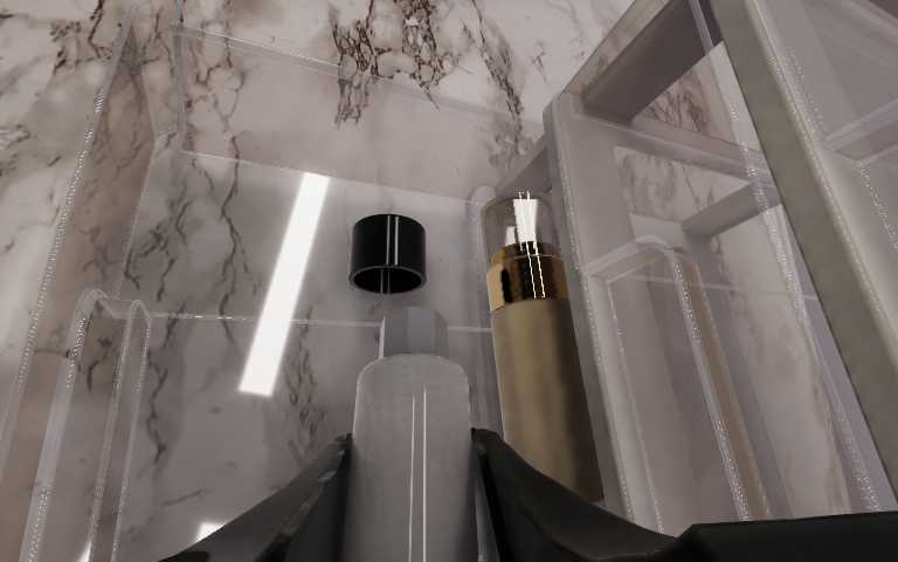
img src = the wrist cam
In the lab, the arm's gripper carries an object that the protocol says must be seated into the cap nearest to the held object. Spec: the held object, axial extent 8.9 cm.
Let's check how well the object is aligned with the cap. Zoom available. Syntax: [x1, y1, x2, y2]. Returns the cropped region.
[270, 162, 670, 562]
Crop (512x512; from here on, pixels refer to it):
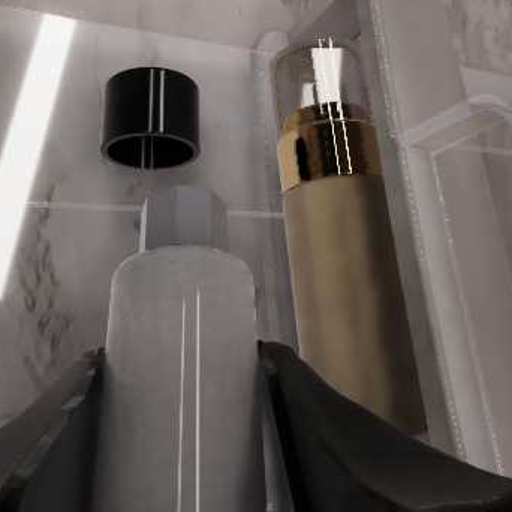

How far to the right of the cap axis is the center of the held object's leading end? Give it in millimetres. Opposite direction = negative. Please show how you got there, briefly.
Leading end at (184, 208), cap at (150, 152)
Gap along the axis ≈ 17.5 mm
Pushed straight in, it lands at (183, 147)
Its miss has a component of 33.0 px to the right
Scale that way ≈ 3.61 px/mm
Offset = 33.0 / 3.61 = 9.1 mm
Answer: 9.1

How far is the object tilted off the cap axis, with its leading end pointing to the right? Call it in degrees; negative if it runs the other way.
1

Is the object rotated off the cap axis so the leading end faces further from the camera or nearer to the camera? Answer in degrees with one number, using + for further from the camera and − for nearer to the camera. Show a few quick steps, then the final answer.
If it were straight, the object would be seen about 73° from end-on
It's seen about 58° from end-on
Its tail end leans 73 - 58 = 15° nearer to the camera, so its leading end points further from the camera
Answer: 15

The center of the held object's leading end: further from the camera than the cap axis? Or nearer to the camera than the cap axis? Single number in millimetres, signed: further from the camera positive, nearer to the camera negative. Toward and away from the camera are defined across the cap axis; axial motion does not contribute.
-4.3

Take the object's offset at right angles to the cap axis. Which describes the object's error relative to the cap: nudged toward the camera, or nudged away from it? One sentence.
It's nudged toward the camera.

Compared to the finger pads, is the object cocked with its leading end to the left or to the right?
right
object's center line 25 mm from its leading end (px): (182, 297)
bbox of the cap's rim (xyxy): [106, 135, 193, 168]
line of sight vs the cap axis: 68°
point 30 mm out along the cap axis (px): (148, 259)
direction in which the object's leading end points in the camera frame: [-0.03, -0.80, 0.60]
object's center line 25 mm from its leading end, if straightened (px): (184, 304)
